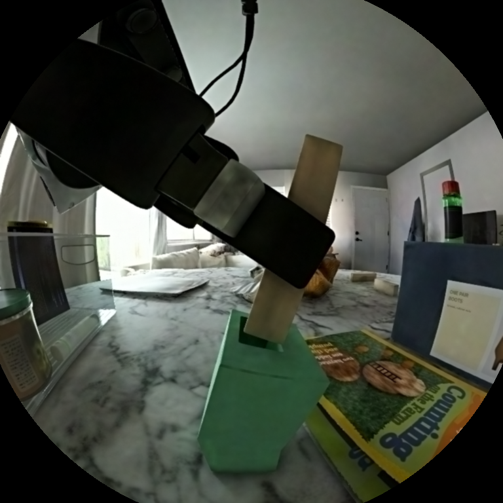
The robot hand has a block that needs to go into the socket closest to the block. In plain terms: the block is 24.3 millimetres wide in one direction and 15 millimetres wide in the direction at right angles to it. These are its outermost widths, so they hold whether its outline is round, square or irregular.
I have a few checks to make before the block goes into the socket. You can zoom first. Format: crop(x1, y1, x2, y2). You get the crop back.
crop(150, 130, 440, 420)
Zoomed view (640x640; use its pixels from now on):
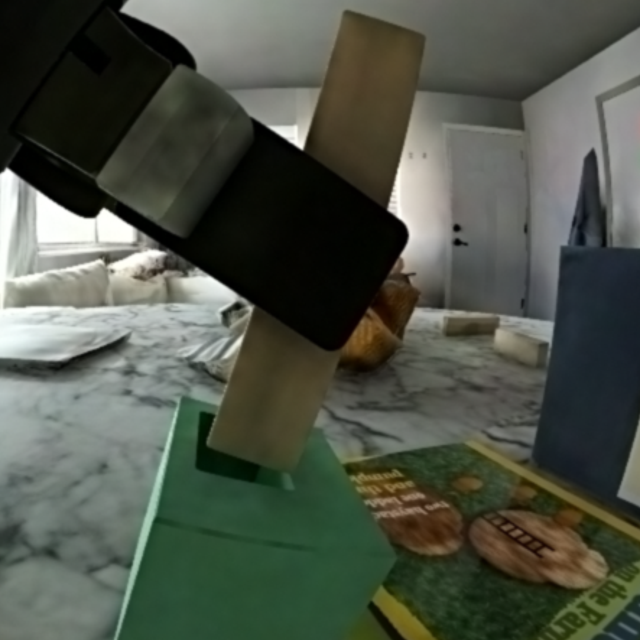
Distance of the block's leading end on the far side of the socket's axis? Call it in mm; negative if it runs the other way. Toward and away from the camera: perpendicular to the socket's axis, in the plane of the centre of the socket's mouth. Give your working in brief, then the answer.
Leading end at (254, 434), socket at (241, 446)
Gap along the axis ≈ 2.8 mm
Pushed straight in, it lands at (250, 447)
Its miss has a component of 1.7 px away from the camera
Scale that way ≈ 2.12 px/mm
Offset = 1.7 / 2.12 = 0.8 mm
Answer: 0.8
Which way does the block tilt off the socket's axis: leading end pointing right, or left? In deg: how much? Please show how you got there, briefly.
Leading end at (254, 434)
50 mm back along its center line: (341, 176)
If it were straight, that would be at (333, 174)
The difference has a component of 7.5 px right
At about 5.53 px/mm, that's 7.5 / 5.53 = 1.4 mm
Its back end leans asin(1.4 / 50) = 2° that way, so its leading end points left
Answer: 2 degrees left
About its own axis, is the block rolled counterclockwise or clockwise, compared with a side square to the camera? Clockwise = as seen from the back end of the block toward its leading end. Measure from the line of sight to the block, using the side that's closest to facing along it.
Counterclockwise
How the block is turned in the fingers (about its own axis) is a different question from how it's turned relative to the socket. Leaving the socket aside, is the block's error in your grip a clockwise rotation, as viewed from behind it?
Yes
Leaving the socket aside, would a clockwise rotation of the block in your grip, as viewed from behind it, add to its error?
Yes
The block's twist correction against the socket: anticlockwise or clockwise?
The twist correction is anticlockwise.
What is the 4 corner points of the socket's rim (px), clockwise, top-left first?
(199, 410), (273, 428), (295, 490), (195, 469)
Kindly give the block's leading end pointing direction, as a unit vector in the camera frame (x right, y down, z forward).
[-0.31, 0.95, 0.04]
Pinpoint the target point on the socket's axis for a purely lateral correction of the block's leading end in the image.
(245, 433)
